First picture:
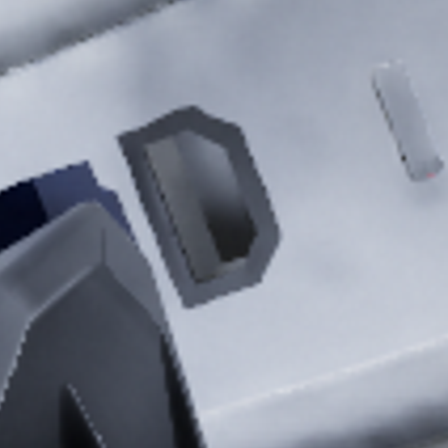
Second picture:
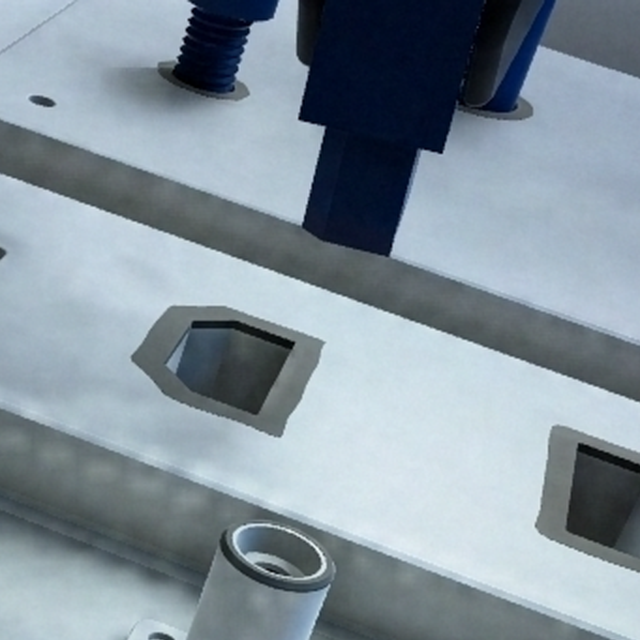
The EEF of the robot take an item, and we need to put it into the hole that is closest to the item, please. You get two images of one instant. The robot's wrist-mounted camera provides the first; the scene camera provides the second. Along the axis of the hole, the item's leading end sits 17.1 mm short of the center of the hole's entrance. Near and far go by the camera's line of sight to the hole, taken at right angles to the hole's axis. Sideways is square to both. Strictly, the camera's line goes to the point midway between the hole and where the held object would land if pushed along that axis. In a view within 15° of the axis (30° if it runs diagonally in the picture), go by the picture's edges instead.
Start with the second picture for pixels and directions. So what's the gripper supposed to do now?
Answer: Tilt the item's tail end 5° right, pivoting on its leading end. Move the item 6.5 mm left. Then push it straight in.
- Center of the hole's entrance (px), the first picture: [202, 203]
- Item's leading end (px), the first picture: [106, 255]
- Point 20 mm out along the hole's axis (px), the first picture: [145, 236]
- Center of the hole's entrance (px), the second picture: [229, 360]
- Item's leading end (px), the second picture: [355, 215]
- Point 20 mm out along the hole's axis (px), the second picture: [295, 163]
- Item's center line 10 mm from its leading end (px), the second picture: [383, 107]
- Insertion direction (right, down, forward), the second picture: [-0.24, 0.82, 0.52]
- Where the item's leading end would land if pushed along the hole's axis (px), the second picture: [296, 380]
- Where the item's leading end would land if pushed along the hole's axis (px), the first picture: [158, 226]
